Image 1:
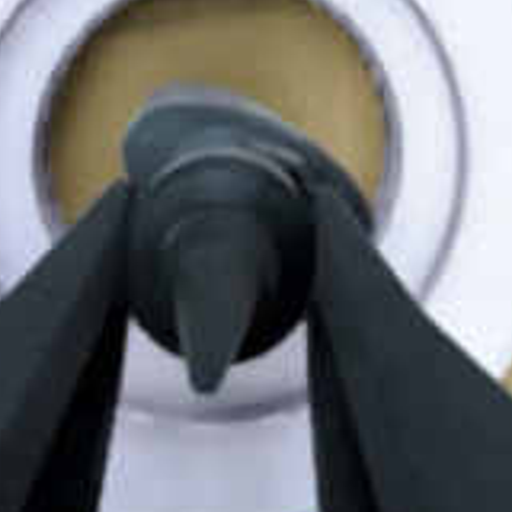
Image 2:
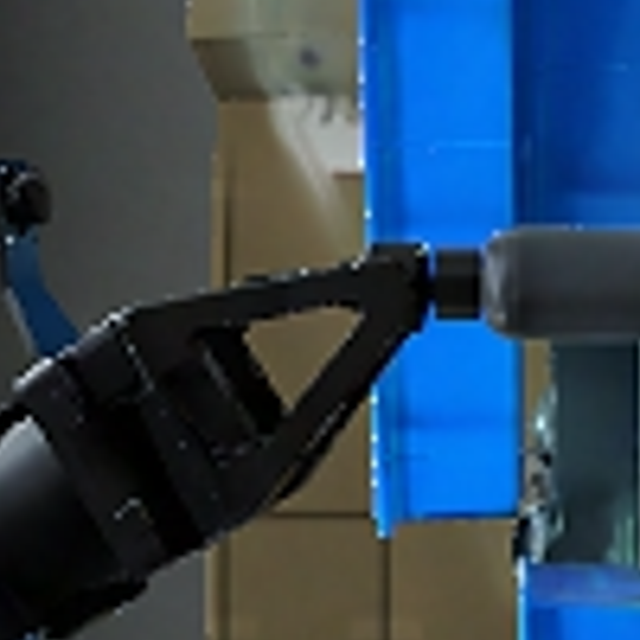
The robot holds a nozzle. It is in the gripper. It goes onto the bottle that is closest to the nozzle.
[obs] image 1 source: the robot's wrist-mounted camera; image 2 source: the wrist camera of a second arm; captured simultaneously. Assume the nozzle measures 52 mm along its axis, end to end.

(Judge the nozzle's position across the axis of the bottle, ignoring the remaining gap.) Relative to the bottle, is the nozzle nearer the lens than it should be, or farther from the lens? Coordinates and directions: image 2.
Farther

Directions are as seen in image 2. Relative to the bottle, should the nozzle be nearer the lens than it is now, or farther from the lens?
Nearer

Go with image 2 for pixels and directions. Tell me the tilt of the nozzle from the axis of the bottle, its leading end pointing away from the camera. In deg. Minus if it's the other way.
-5

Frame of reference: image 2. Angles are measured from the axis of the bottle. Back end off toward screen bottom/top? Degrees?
Toward screen top, 3°
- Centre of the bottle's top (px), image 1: (264,219)
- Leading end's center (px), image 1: (222,235)
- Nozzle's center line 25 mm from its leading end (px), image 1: (216,282)
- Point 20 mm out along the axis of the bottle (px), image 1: (284,257)
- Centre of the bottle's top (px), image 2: (433,282)
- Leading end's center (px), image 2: (423,288)
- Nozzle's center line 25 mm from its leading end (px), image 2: (337,284)
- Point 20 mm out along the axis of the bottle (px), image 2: (362,283)
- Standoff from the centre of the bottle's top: 3.4 mm
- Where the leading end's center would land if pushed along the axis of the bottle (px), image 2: (435,288)
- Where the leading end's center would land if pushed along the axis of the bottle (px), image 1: (220,229)
